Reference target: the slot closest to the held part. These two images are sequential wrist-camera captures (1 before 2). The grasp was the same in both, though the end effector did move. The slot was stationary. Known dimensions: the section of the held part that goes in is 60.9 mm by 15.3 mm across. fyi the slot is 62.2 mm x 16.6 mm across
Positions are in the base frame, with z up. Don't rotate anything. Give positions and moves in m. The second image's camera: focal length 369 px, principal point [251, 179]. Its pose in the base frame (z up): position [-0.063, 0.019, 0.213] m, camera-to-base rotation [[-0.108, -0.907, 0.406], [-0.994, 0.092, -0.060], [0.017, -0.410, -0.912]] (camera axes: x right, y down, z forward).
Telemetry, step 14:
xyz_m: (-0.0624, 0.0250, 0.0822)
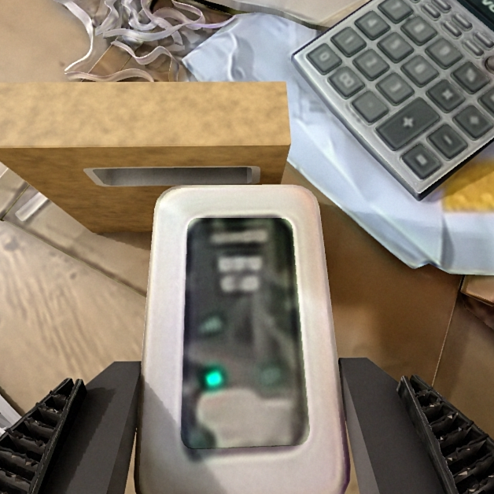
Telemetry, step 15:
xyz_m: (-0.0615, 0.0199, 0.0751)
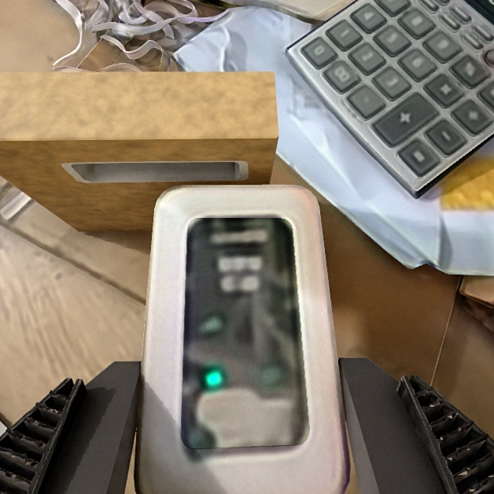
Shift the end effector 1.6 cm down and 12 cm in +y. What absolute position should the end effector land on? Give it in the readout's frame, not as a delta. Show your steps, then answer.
Now at (-0.0615, 0.0199, 0.0751)
Move by (0.0000, 0.1200, -0.0160)
x: -0.0615 + 0.0000 = -0.0615
y: 0.0199 + 0.1200 = 0.1399
z: 0.0751 - 0.0160 = 0.0591
=> (-0.0615, 0.1399, 0.0591)
